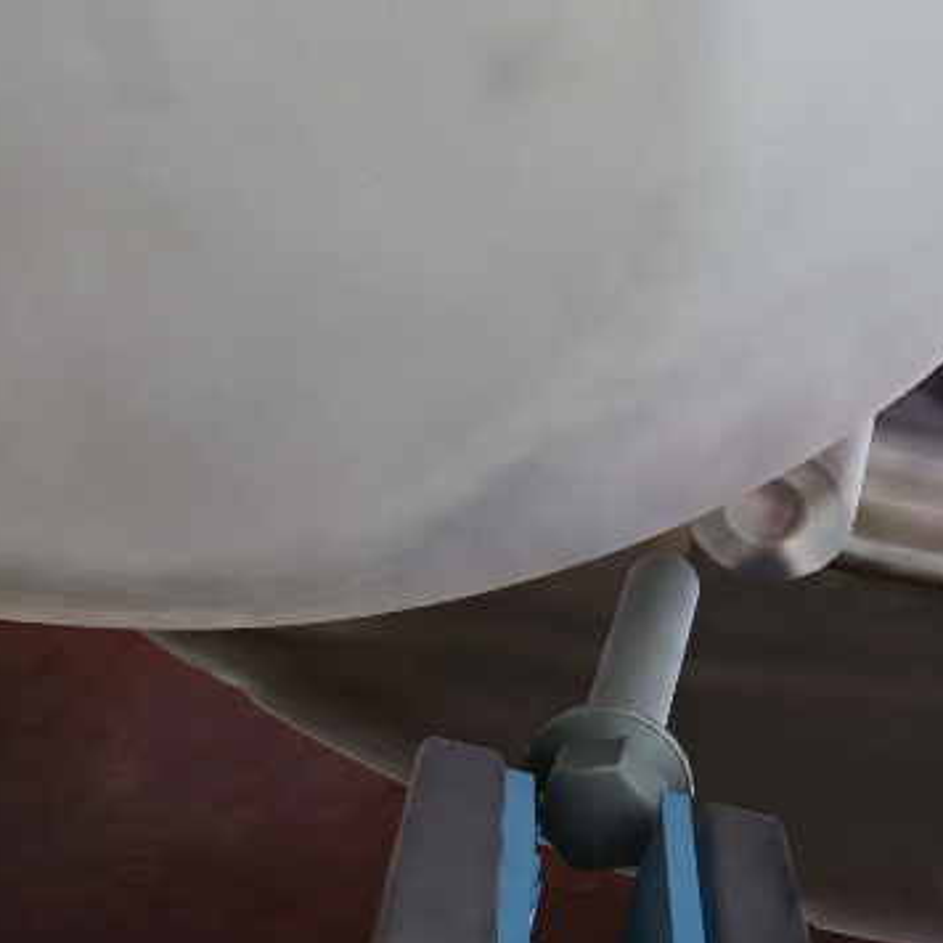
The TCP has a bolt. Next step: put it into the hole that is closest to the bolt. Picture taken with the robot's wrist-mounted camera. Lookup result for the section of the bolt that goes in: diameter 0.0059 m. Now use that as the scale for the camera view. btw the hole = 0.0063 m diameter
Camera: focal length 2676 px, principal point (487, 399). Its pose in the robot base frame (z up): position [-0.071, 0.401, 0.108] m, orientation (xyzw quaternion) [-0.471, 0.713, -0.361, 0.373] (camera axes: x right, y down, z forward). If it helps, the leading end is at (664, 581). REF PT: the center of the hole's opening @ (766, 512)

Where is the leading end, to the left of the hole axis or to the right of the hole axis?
left
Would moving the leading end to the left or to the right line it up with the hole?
right
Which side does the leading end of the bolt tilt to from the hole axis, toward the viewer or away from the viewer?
away
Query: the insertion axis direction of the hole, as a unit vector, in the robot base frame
[0.88, -0.48, 0.00]
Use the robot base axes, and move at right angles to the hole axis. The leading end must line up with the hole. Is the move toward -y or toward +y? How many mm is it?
-y, 5.2 mm
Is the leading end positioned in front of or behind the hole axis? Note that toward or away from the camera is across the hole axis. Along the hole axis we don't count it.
in front
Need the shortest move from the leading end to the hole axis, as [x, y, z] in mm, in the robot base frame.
[-2.9, -5.2, -4.3]
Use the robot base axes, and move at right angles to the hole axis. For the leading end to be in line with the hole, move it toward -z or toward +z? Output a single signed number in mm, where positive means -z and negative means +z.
4.3
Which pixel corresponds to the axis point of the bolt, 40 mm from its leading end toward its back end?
(595, 821)
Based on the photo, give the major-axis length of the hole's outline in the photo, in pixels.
74 px
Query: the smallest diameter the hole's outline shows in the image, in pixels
61 px
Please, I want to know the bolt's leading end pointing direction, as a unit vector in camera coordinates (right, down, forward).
[0.18, -0.35, 0.92]
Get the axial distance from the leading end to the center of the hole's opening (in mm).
16.9 mm
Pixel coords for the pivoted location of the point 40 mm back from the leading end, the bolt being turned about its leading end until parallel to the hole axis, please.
(578, 896)
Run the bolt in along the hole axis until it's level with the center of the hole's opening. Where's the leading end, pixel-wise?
(692, 475)
